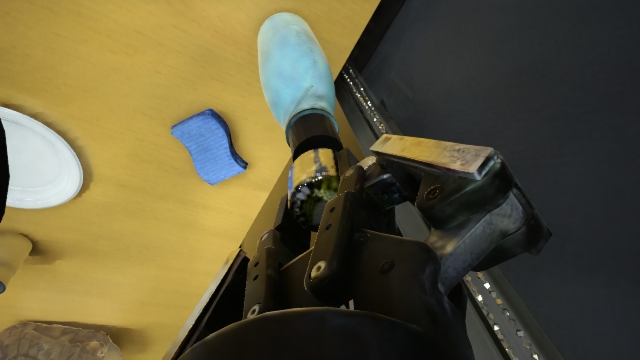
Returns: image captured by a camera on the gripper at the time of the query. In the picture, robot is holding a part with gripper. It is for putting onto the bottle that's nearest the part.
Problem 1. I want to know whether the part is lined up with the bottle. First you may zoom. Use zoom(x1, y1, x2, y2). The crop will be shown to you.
zoom(240, 120, 390, 270)
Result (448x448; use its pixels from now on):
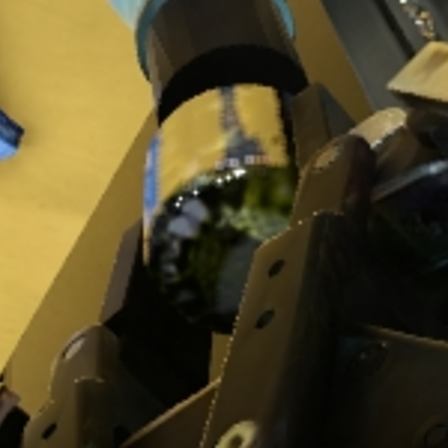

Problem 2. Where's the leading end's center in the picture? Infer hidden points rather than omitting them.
(242, 169)

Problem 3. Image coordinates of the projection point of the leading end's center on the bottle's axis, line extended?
(247, 153)

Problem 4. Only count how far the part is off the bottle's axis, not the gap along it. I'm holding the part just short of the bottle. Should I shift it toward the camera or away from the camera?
I should shift it toward the camera.

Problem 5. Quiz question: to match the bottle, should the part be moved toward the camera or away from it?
Toward it

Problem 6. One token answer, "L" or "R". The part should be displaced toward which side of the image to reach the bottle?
R

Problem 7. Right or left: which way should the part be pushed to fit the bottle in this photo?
It should be pushed to the right.

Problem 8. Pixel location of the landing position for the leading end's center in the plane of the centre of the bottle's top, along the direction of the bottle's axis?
(231, 129)

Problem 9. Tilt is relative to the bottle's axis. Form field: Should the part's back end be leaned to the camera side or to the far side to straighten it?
The back end should be leaned 7° to the far side.

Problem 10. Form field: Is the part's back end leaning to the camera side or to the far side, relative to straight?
The back end leans 7° to the camera side.

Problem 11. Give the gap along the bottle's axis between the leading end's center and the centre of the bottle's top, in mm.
14 mm

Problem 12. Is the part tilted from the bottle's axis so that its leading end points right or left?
Right

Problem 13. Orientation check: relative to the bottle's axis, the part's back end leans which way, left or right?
Left

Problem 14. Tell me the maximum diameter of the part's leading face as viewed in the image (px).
192 px

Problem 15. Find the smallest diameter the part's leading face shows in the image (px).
161 px

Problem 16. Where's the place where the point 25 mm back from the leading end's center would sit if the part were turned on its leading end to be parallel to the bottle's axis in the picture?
(265, 254)

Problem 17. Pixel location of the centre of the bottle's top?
(236, 112)

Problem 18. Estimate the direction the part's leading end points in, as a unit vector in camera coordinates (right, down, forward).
[-0.07, -0.54, 0.84]

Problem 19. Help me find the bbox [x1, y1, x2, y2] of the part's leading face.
[146, 84, 337, 246]
